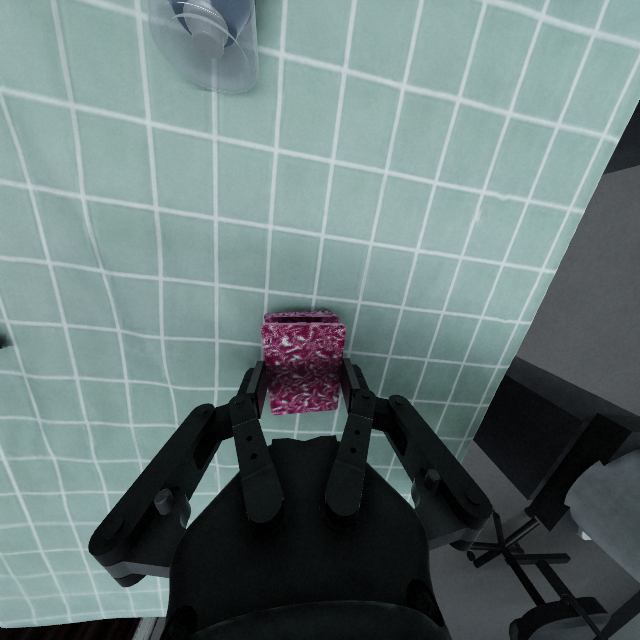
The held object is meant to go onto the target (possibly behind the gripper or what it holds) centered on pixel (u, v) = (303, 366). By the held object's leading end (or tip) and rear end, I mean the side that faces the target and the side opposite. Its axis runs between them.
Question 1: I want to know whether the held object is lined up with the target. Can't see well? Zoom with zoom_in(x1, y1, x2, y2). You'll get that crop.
zoom_in(200, 250, 380, 430)
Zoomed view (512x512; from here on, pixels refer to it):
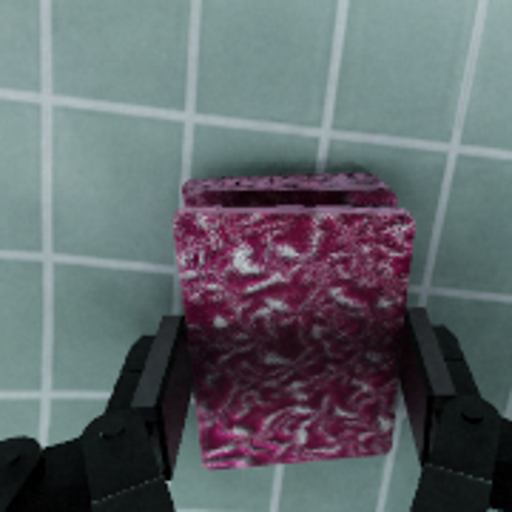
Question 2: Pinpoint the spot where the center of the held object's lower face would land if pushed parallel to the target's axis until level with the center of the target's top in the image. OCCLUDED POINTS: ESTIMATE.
(295, 322)
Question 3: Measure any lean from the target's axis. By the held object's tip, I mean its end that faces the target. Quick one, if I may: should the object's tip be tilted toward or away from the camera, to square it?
Away
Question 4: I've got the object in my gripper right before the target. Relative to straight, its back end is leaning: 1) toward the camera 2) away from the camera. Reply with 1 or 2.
2
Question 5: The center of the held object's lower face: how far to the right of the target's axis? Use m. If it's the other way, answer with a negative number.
0.0004
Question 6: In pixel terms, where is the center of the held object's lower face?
(296, 343)
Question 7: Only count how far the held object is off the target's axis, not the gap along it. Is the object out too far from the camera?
No
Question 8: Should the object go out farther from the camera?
Yes
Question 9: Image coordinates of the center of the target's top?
(294, 331)
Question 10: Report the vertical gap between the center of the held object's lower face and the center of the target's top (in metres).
0.0112 m
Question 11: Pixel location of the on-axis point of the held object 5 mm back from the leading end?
(296, 355)
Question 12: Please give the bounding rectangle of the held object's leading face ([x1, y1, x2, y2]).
[173, 203, 404, 451]
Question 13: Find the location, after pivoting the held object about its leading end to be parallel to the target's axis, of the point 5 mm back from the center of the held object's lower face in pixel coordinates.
(296, 353)
